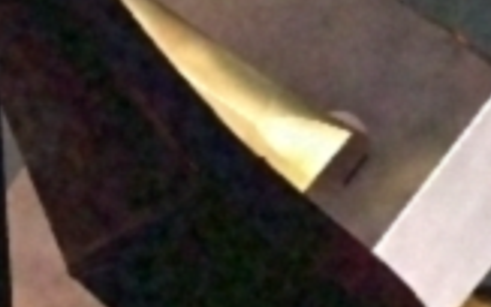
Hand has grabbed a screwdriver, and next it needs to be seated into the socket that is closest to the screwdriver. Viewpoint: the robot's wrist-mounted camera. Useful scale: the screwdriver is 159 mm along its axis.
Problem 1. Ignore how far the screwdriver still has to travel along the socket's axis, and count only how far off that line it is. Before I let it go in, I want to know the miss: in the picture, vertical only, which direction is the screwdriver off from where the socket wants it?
Down
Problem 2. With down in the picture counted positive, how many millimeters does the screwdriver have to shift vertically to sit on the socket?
-1.0 mm
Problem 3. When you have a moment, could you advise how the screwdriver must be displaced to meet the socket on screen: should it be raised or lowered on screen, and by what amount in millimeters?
Raised, 1.0 mm
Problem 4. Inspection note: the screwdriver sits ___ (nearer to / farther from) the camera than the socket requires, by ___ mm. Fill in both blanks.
Nearer to, 7.5 mm
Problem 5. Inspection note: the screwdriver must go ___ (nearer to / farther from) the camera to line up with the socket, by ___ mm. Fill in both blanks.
Farther from, 7.5 mm
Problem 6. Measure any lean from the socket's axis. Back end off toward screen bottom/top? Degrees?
Toward screen top, 5°
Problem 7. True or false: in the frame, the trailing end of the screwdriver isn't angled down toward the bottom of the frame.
True
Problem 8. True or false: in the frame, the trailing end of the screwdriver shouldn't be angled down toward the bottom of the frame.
False
